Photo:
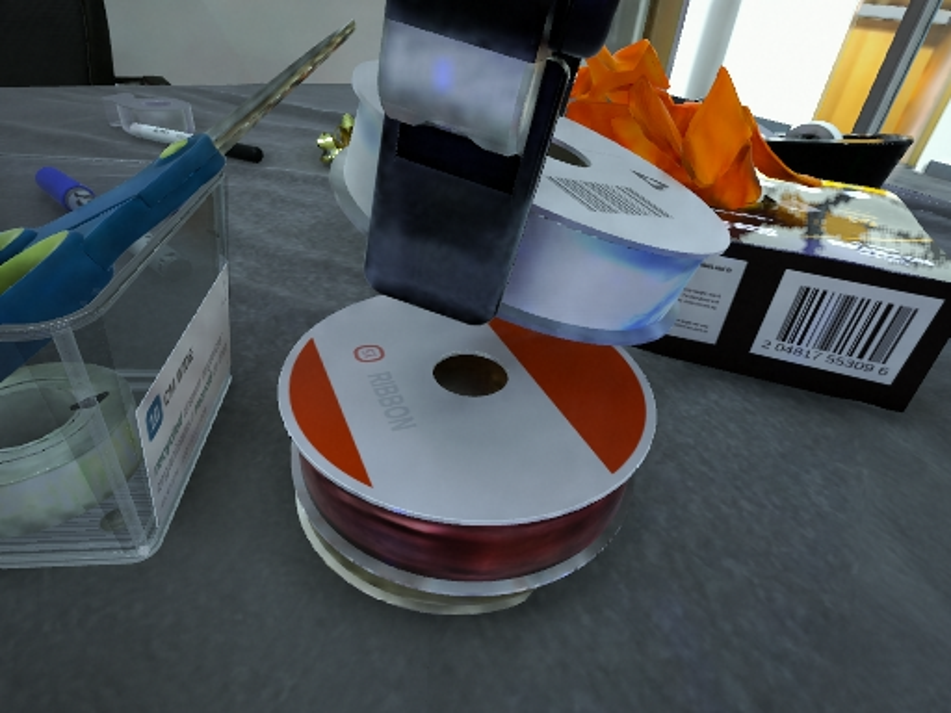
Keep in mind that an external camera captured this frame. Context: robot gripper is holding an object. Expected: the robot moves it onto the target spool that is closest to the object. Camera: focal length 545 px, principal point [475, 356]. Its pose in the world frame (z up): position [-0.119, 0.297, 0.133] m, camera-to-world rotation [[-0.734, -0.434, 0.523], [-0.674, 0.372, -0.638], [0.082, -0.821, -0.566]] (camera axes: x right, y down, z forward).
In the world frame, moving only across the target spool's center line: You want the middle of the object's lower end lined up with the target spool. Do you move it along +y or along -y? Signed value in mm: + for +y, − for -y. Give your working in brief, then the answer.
Move right ≈ -6.3 mm, along [-0.79, -0.62, 0.00]
Move to the far side ≈ -0.6 mm, along [0.62, -0.79, 0.00]
y: -6.3 × -0.62 + -0.6 × -0.79 = 4.4 mm
Answer: +4.4

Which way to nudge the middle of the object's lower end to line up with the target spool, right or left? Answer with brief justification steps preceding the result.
Lower end at [512, 228], target spool at [470, 371]
Gap along the axis ≈ 40.8 mm
Pushed straight on, it lands at [494, 372]
Its miss has a component of 23.4 px right
Scale that way ≈ 3.71 px/mm
Offset = 23.4 / 3.71 = 6.3 mm
Answer: Left

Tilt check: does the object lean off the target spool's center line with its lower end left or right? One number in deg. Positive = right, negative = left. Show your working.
Lower end at [512, 228]
10 mm back along its center line: [530, 188]
If it were straight, that would be at [517, 184]
The difference has a component of 13.0 px right
At about 4.6 px/mm, that's 13.0 / 4.6 = 2.8 mm
Its tail end leans asin(2.8 / 10) = 16° that way, so its lower end points left
Answer: -16

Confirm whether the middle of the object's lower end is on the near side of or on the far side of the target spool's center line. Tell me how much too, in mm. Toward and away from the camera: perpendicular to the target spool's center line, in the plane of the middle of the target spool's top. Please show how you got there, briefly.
Lower end at [512, 228], target spool at [470, 371]
Gap along the axis ≈ 40.8 mm
Pushed straight on, it lands at [494, 372]
Its miss has a component of 1.2 px to the far side
Scale that way ≈ 2.18 px/mm
Offset = 1.2 / 2.18 = 0.6 mm
Answer: Far side, 0.6 mm

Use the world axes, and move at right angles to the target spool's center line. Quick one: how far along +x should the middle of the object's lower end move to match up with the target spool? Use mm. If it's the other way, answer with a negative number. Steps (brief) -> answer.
Move right ≈ -6.3 mm, along [-0.79, -0.62, 0.00]
Move to the far side ≈ -0.6 mm, along [0.62, -0.79, 0.00]
x: -6.3 × -0.79 + -0.6 × 0.62 = 4.6 mm
Answer: +4.6

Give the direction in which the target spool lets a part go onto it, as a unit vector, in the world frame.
[0.00, 0.00, -1.00]

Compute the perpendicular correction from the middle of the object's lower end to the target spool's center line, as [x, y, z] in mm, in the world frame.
[4.6, 4.3, 0.0]
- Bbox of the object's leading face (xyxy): [329, 144, 676, 345]
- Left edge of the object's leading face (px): [337, 158]
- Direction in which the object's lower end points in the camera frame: [-0.36, 0.75, 0.55]
